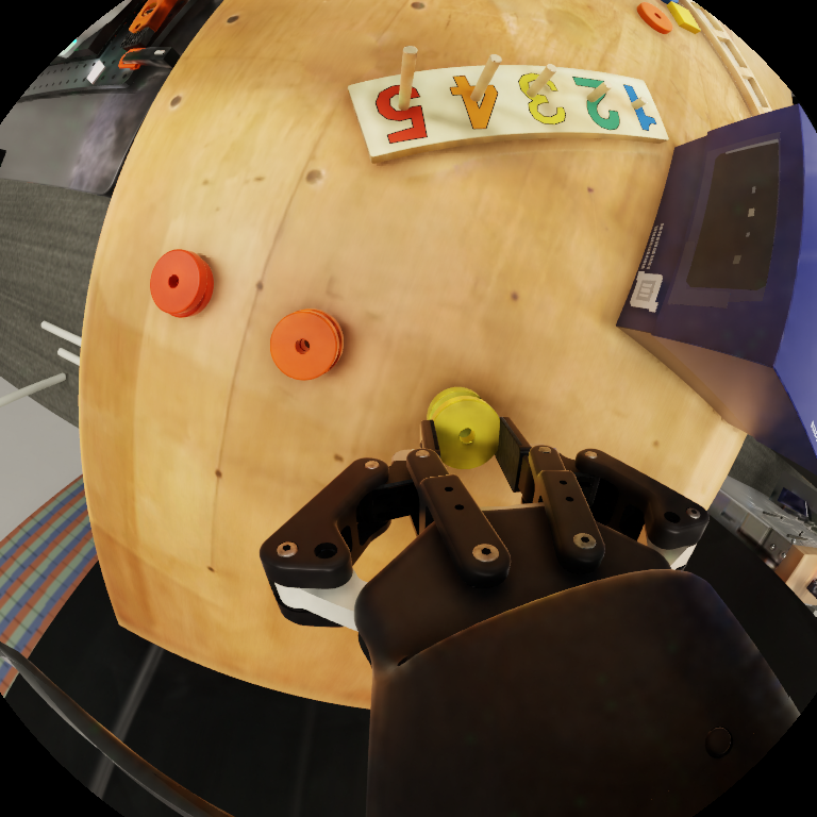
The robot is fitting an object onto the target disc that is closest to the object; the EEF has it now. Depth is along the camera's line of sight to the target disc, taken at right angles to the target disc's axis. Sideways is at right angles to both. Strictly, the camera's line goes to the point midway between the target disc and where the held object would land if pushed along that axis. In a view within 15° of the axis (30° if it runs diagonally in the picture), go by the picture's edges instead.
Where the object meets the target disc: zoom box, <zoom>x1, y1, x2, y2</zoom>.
<zoom>360, 360, 490, 490</zoom>
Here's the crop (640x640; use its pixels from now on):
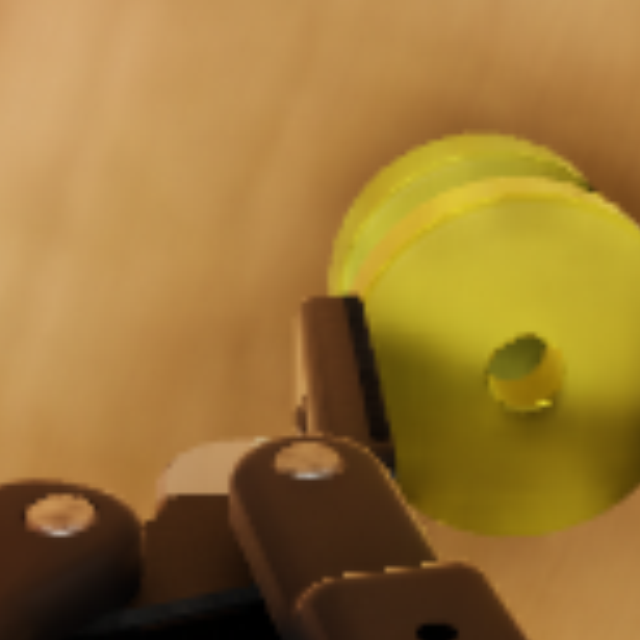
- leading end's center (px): (510, 345)
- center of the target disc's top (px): (488, 299)
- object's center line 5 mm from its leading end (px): (518, 360)
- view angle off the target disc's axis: 23.5°
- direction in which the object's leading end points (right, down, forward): [-0.01, -0.24, 0.97]
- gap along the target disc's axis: 21.7 mm
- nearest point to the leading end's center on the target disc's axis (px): (530, 369)
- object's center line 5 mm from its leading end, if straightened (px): (520, 363)
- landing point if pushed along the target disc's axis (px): (470, 276)
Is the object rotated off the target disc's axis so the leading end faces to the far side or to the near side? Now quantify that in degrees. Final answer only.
far side, 5.3°
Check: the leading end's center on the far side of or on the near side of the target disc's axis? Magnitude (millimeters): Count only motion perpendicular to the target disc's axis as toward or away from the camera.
near side, 3.6 mm
